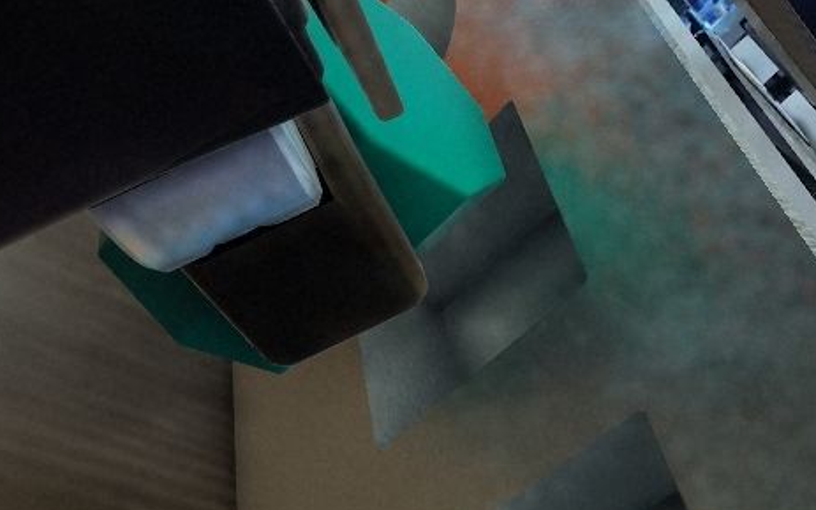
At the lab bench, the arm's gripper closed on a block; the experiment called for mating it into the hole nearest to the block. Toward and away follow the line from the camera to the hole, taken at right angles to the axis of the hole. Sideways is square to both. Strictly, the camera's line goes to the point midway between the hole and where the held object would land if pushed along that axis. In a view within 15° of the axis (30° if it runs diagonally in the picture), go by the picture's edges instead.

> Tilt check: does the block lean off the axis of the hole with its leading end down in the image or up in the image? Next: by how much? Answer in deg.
0°

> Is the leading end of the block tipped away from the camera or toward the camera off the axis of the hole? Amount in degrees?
Away, 1°

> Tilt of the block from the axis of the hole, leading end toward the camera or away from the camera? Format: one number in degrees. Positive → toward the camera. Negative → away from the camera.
-1

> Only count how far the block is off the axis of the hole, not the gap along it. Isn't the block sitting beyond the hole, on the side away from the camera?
Yes

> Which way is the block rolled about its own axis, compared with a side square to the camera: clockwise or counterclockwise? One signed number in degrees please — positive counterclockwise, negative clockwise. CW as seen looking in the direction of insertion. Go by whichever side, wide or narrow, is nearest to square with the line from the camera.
-33

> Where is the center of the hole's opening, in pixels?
(445, 273)

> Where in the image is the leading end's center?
(405, 229)

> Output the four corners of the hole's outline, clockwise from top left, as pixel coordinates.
(511, 98), (588, 279), (377, 454), (347, 270)

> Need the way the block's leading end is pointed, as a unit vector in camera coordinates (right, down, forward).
[0.67, 0.28, 0.69]

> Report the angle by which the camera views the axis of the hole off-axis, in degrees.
55°

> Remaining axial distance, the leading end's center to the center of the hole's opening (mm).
2 mm

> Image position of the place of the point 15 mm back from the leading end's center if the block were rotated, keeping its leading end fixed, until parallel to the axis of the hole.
(322, 187)

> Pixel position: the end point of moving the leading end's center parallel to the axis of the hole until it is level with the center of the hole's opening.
(416, 235)

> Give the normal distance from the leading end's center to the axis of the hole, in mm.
12 mm
